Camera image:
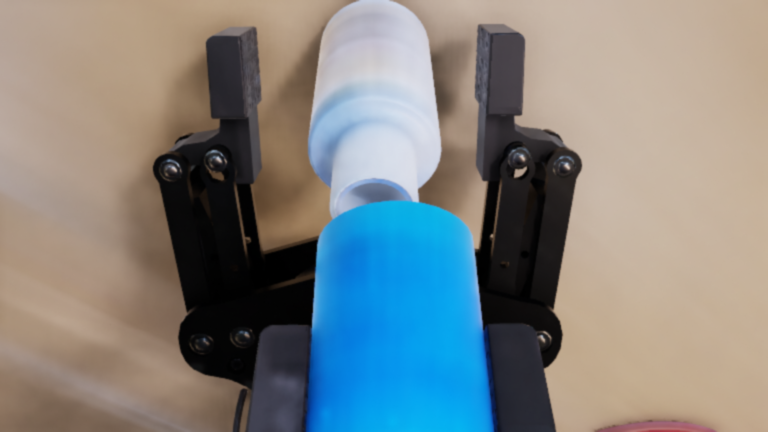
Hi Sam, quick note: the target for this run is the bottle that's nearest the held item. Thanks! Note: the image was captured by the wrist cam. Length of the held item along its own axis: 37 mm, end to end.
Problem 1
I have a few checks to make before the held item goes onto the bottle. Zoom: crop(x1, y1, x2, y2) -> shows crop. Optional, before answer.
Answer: crop(220, 70, 580, 430)
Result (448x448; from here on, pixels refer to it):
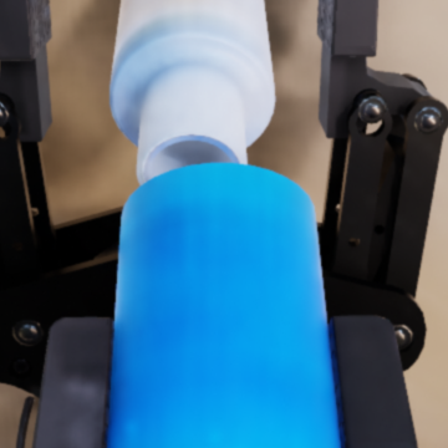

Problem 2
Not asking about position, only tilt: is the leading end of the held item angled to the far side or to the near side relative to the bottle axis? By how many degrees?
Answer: Near side, 10 degrees

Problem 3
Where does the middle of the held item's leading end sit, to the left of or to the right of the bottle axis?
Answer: Right

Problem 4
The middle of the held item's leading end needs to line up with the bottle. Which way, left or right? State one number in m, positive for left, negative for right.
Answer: 0.0035

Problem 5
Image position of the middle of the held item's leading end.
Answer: (218, 222)

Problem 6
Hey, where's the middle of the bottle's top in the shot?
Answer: (192, 172)

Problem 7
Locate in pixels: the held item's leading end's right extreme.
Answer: (315, 221)

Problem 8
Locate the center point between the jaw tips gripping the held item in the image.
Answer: (220, 364)

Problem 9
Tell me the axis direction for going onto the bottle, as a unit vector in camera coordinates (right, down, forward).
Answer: [-0.01, -0.67, 0.74]

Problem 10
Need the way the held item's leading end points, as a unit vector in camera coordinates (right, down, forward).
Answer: [-0.01, -0.80, 0.61]

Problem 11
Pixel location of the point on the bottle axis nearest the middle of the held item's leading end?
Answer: (192, 224)

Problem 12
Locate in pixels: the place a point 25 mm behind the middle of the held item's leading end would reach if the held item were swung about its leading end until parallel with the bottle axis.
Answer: (223, 382)

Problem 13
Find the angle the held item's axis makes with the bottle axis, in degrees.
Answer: 10 degrees
